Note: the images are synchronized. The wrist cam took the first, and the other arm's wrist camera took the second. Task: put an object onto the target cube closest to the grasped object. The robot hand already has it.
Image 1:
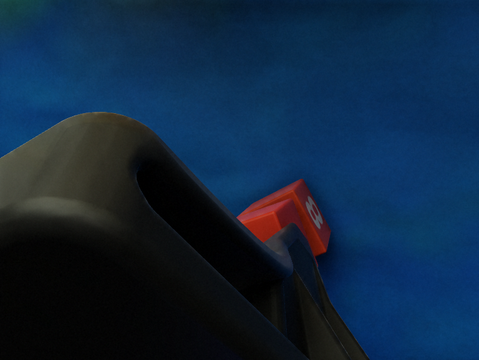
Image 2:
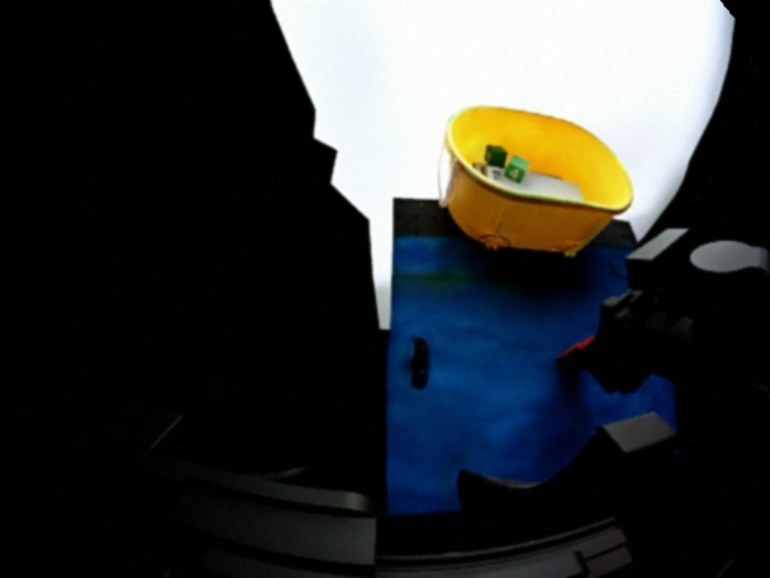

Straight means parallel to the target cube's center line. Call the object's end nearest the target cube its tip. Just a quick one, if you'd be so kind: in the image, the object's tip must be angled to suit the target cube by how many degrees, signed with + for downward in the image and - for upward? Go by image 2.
-4°

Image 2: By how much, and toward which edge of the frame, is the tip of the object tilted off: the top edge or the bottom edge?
4° toward the bottom edge

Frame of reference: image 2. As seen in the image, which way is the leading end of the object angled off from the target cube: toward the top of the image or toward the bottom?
bottom

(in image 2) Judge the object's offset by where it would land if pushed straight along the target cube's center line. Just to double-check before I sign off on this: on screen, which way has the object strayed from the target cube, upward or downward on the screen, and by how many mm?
Downward, 1 mm

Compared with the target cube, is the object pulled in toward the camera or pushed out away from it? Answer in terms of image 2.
Pulled in

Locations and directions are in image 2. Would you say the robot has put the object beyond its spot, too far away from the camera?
No

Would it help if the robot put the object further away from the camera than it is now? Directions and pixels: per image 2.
Yes

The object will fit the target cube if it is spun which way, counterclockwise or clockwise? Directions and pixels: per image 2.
counterclockwise

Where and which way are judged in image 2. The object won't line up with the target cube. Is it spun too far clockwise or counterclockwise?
It's spun 6° too far clockwise.

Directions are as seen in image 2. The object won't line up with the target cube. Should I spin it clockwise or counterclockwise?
Spin it 6° counterclockwise.
